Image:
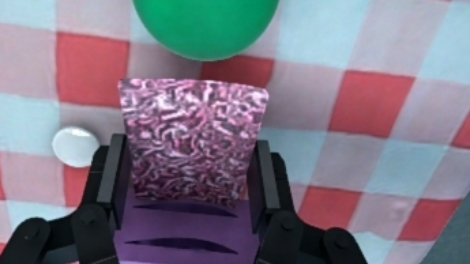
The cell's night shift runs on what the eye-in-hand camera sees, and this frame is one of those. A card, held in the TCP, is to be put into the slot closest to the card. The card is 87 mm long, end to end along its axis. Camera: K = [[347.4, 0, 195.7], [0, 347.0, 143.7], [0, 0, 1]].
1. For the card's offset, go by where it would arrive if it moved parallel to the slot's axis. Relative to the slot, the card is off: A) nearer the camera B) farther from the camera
B
